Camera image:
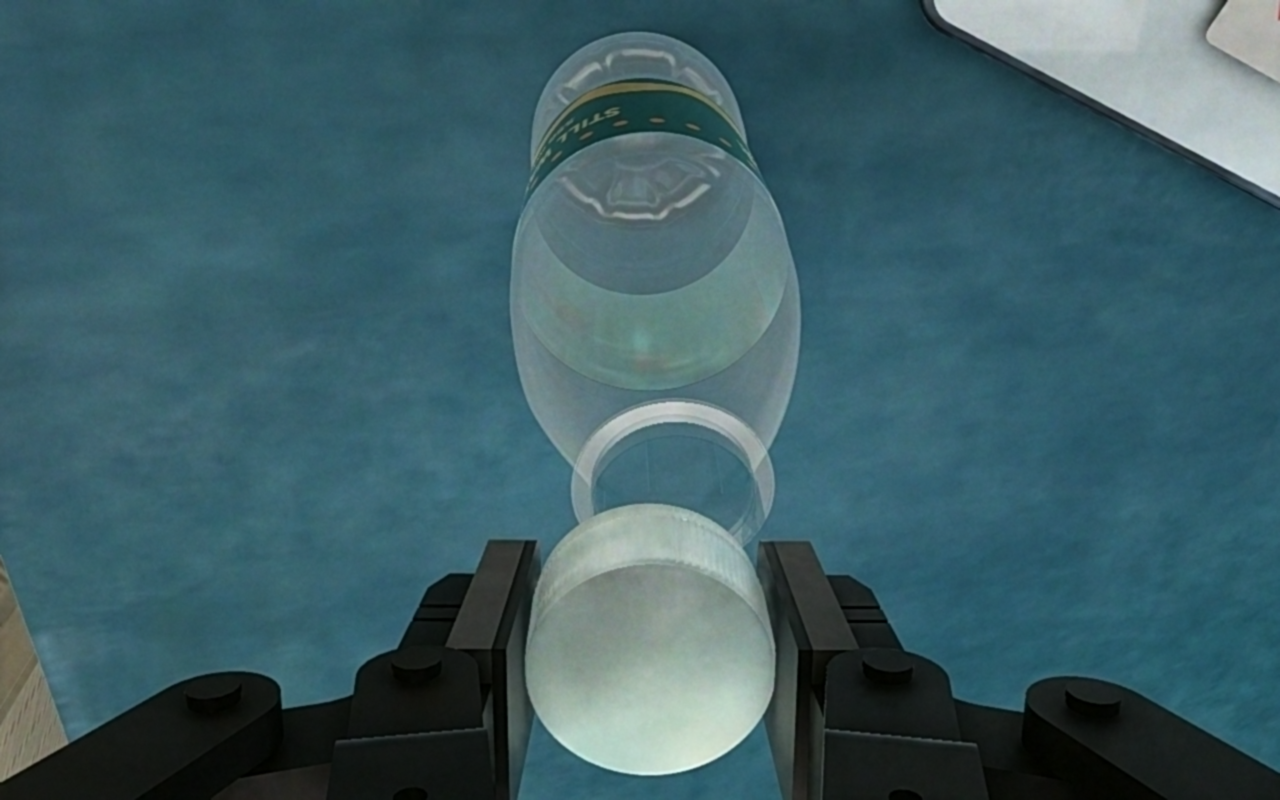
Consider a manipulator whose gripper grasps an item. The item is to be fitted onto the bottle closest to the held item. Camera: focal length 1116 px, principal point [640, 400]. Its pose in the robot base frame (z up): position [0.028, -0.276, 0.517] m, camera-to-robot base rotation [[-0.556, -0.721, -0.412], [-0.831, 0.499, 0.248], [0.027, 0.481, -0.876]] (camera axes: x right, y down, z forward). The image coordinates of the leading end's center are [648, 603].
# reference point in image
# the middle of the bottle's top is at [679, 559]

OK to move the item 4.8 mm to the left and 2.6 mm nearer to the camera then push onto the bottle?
Not yet. That move goes the wrong way. Swing the item's tail end 8° further from the camera, pivoting on its leading end. Shift the item 4.8 mm to the right and 2.6 mm nearer to the camera. Then slide it straight on.
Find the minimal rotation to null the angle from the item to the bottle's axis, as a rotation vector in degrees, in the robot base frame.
[-4, -7, 0]
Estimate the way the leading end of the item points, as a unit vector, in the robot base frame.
[-0.13, 0.07, -0.99]
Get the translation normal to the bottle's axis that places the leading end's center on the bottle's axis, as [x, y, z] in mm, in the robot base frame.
[-0.1, -5.4, 0.0]
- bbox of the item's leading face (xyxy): [536, 503, 759, 697]
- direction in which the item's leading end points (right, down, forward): [-0.01, -0.35, 0.94]
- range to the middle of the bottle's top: 15.8 cm
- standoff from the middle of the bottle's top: 6.1 mm
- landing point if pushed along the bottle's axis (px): [646, 576]
